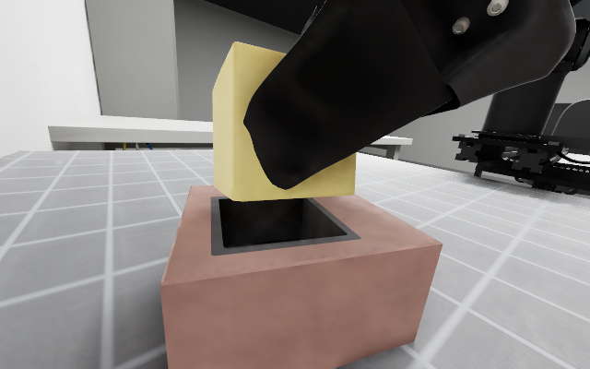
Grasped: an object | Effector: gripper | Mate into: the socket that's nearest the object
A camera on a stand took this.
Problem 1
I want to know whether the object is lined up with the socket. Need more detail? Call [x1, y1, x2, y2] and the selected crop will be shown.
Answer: [160, 79, 450, 369]
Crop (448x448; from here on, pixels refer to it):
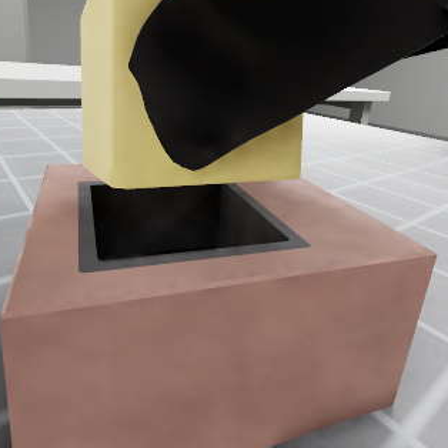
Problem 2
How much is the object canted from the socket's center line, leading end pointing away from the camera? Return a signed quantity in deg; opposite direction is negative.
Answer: -11
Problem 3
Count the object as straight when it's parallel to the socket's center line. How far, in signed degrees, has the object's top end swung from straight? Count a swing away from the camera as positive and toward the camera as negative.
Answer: +11°
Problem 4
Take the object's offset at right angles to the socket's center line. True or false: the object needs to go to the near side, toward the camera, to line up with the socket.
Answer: False
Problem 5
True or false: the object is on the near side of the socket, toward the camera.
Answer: True
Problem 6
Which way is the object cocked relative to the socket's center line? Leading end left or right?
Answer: right
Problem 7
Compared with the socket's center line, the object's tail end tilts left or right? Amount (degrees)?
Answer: left, 3°
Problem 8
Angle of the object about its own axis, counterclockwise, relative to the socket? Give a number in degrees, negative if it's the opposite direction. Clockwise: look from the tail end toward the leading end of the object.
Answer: 6
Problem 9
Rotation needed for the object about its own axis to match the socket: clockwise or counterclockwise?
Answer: clockwise
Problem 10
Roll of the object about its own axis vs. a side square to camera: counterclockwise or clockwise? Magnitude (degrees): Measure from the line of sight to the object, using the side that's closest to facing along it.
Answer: counterclockwise, 21°
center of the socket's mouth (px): [177, 209]
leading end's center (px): [180, 172]
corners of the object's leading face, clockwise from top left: [82, 167], [216, 163], [302, 179], [109, 191]
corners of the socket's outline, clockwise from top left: [90, 184], [223, 179], [290, 240], [94, 262]
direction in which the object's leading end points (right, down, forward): [-0.01, 1.00, 0.09]
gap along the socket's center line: 8.9 mm
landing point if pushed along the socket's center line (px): [177, 212]
